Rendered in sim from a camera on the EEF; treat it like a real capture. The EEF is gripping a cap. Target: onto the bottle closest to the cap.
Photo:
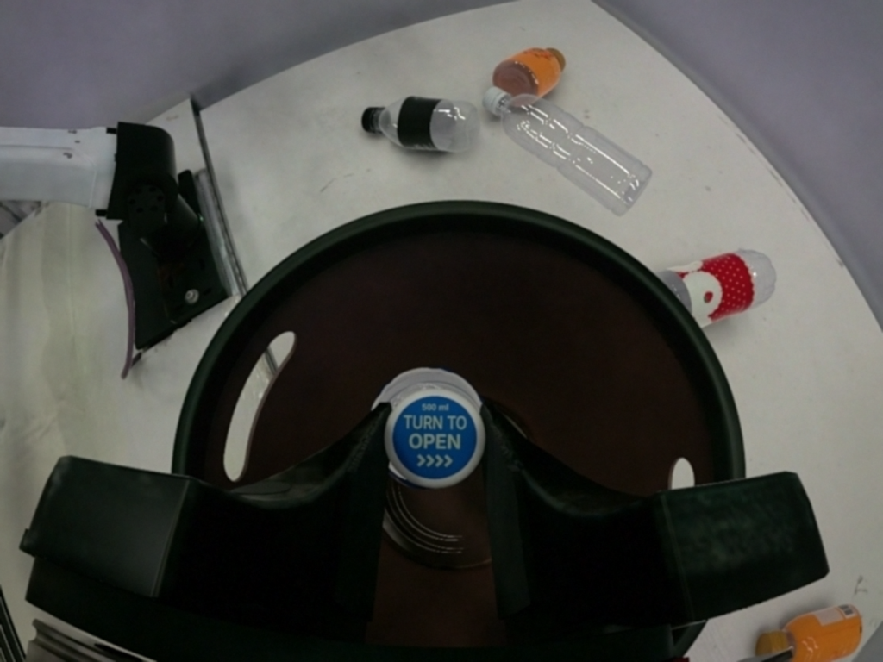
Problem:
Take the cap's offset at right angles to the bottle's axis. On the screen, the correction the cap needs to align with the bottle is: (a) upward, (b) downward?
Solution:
(a) upward
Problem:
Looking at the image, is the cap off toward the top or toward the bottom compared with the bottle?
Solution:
It's off toward the bottom of the image.
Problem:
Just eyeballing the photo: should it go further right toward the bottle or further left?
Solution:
It should go further left.
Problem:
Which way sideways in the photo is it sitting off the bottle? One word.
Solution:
right
